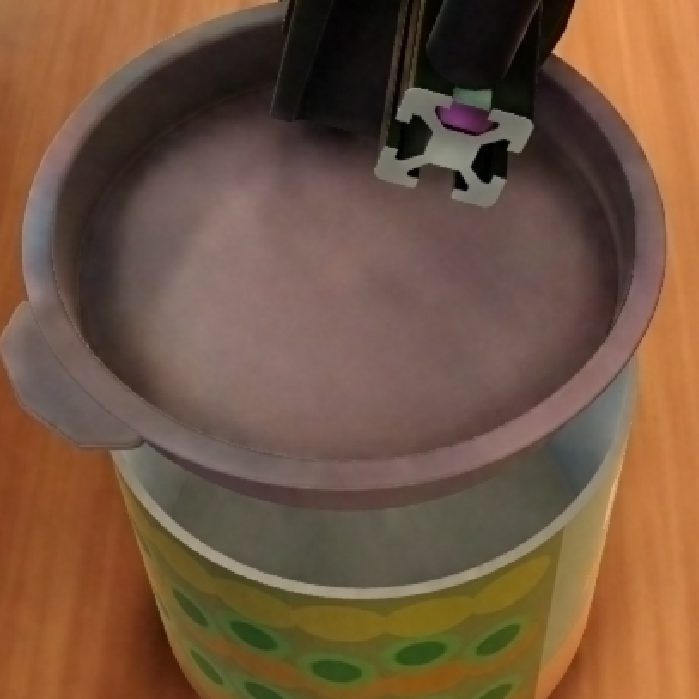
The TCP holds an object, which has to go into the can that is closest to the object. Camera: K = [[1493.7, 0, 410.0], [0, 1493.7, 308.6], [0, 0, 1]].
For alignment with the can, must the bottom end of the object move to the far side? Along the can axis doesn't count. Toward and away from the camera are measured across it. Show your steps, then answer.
Lower end at (347, 272), can at (367, 350)
Gap along the axis ≈ 13.9 mm
Pushed straight in, it lands at (351, 345)
Its miss has a component of 5.7 px to the far side
Scale that way ≈ 7.04 px/mm
Offset = 5.7 / 7.04 = 0.8 mm
So: no

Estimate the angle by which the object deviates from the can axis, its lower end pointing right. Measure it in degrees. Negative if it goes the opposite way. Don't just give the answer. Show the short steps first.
Lower end at (347, 272)
10 mm back along its center line: (347, 213)
If it were straight, that would be at (344, 213)
The difference has a component of 2.8 px right
At about 9.64 px/mm, that's 2.8 / 9.64 = 0.3 mm
Its rear end leans asin(0.3 / 10) = 2° that way, so its lower end points left
So: -2

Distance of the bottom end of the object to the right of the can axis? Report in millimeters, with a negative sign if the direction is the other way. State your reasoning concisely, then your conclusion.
Lower end at (347, 272), can at (367, 350)
Gap along the axis ≈ 13.9 mm
Pushed straight in, it lands at (351, 345)
Its miss has a component of 15.0 px left
Scale that way ≈ 8.59 px/mm
Offset = 15.0 / 8.59 = 1.7 mm
So: -1.7

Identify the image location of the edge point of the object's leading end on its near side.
(358, 513)

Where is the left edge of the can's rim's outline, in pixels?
(103, 363)

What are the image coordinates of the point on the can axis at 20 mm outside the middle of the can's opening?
(362, 242)

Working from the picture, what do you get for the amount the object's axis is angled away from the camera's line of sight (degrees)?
38

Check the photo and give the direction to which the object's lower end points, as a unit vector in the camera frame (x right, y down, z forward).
[-0.03, 0.60, 0.80]
